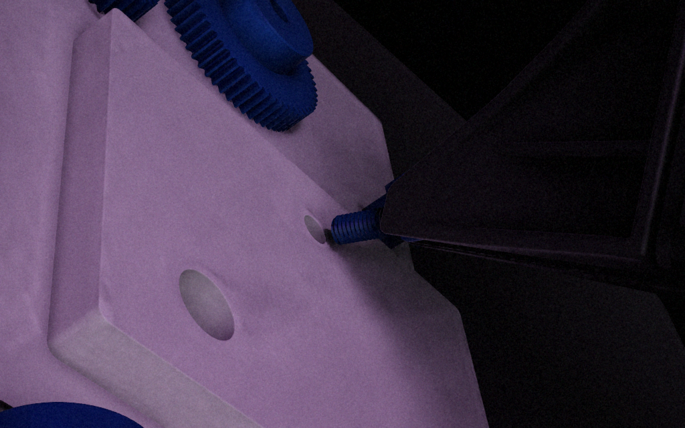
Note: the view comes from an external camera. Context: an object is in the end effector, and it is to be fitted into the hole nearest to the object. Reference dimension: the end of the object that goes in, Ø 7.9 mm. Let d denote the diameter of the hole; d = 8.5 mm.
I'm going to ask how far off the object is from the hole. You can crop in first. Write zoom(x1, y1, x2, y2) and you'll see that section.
zoom(290, 170, 400, 280)
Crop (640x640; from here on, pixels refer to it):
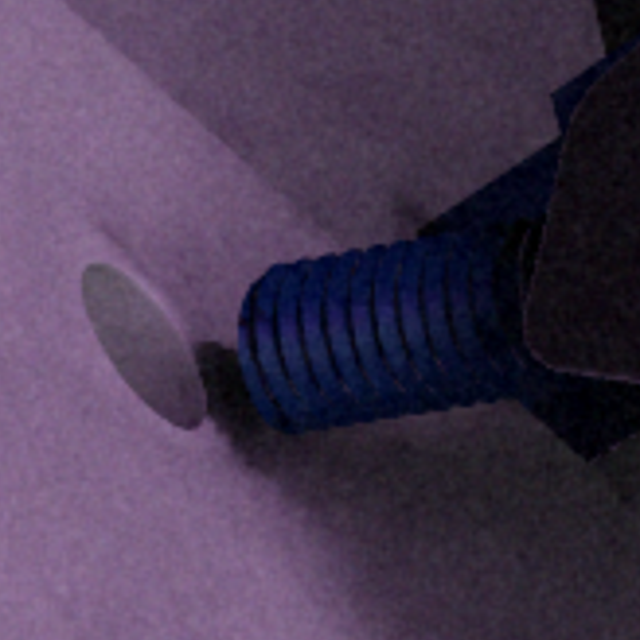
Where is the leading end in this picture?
[281, 350]
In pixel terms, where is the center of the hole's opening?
[146, 344]
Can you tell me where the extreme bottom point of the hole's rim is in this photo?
[199, 423]
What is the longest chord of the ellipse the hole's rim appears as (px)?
191 px
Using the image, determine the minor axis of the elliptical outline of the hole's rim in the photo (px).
70 px
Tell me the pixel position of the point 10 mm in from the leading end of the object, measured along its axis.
[471, 316]
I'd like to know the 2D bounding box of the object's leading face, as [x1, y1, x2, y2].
[235, 265, 327, 435]
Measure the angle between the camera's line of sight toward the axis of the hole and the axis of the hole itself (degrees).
68 deg
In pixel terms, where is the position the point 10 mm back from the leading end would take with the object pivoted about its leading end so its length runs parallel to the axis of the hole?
[454, 235]
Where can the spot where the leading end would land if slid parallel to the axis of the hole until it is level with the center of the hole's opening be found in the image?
[211, 397]
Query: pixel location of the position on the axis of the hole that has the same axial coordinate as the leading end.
[217, 296]
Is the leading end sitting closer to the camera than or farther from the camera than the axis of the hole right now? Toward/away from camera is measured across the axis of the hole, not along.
Farther
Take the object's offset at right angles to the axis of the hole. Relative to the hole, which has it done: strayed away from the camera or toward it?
away
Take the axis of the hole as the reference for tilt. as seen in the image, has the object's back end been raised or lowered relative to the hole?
it's been lowered.
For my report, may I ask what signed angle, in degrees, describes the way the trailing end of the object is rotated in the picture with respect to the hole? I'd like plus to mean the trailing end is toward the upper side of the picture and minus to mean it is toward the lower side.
-20°
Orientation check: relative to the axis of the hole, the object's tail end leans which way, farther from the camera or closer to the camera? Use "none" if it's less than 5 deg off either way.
Closer
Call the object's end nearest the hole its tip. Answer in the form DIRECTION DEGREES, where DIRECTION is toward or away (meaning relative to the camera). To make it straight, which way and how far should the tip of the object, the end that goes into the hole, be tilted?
toward 12
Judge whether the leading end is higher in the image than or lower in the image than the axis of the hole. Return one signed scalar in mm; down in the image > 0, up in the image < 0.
3.7
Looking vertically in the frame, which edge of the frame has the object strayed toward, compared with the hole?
The bottom edge
